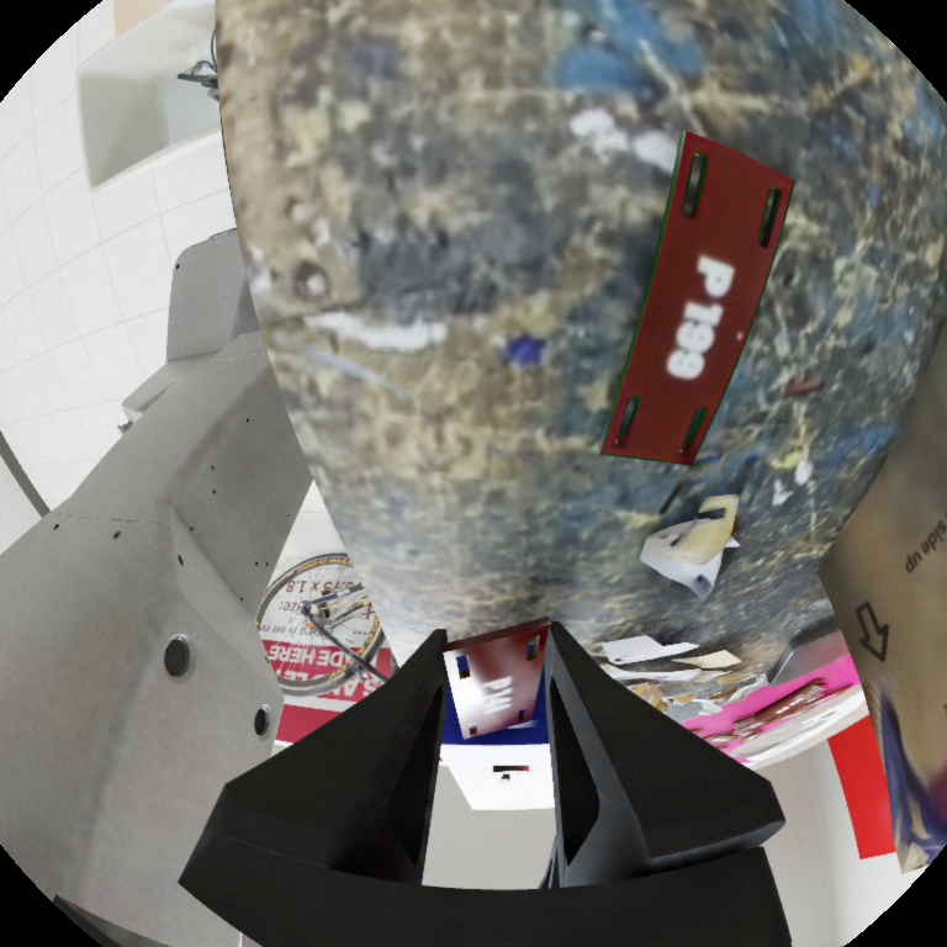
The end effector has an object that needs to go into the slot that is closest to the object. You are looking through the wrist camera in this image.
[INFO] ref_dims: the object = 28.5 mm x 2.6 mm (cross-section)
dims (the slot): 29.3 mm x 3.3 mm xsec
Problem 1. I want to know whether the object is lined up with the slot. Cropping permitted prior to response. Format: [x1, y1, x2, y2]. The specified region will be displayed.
[400, 620, 580, 800]
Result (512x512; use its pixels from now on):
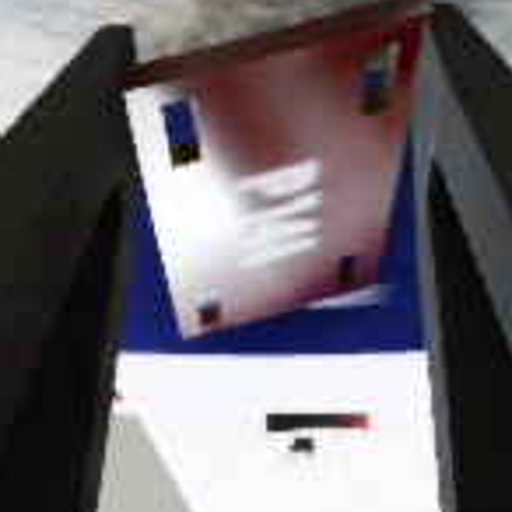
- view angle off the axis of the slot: 15°
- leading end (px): (276, 305)
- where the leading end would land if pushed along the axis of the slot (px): (276, 310)
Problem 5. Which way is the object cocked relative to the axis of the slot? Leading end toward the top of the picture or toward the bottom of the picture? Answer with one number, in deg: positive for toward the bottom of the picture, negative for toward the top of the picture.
3
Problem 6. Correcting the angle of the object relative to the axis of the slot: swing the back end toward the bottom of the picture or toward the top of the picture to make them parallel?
down
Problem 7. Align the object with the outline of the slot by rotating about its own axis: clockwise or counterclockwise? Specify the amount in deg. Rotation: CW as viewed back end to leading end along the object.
17° clockwise
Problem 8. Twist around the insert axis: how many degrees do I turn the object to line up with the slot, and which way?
17°, clockwise
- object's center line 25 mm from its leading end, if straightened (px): (279, 258)
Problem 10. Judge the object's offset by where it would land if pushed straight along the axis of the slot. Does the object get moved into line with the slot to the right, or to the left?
right
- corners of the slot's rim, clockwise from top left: (195, 285), (393, 283), (394, 304), (194, 306)
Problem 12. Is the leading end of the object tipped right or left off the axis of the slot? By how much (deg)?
1° right
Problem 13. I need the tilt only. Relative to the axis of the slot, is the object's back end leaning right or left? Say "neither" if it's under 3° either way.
neither
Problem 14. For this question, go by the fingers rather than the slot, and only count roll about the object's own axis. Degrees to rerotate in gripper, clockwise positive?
+18°
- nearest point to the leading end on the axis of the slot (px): (295, 291)
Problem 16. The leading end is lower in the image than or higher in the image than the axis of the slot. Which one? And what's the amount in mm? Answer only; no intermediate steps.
2.1 mm lower
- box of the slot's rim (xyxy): [194, 283, 394, 306]
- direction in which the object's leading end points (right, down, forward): [0.04, 0.79, 0.61]
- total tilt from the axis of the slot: 3°
